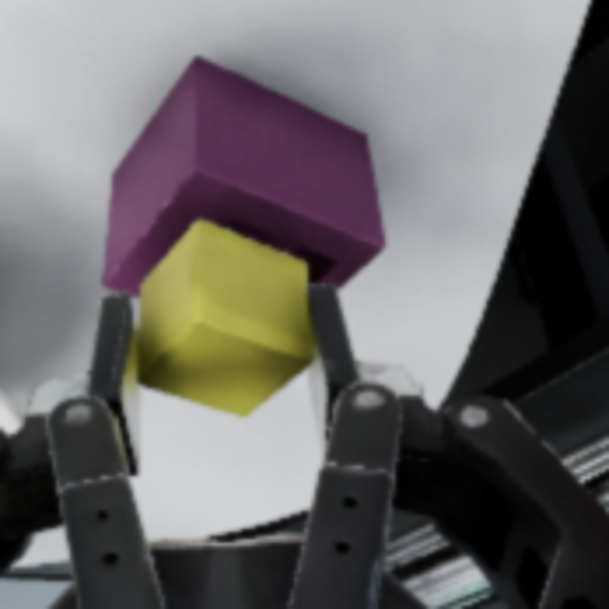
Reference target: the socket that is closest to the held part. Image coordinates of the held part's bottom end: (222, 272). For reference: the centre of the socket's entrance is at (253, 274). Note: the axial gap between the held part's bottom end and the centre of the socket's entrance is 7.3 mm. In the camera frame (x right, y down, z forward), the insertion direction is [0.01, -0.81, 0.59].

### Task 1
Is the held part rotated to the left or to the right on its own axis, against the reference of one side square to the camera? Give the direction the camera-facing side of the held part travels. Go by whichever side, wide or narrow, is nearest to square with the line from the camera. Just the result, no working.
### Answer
Right

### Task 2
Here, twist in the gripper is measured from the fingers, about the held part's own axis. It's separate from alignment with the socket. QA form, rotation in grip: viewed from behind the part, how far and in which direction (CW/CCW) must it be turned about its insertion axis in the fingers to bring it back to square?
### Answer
33.6° CCW

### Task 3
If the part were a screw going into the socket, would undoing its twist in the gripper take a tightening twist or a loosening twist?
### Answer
It would take a loosening twist of 33.6 degrees.

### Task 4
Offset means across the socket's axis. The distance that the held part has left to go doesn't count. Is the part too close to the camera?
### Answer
Yes.
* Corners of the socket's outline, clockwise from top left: (230, 217), (339, 261), (273, 324), (168, 287)
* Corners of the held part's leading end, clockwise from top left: (198, 214), (309, 260), (244, 322), (138, 283)
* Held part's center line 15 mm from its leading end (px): (222, 325)
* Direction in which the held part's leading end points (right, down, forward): [0.02, -0.81, 0.58]
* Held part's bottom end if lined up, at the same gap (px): (254, 298)
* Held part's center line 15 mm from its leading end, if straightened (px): (223, 325)
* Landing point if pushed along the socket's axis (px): (222, 247)
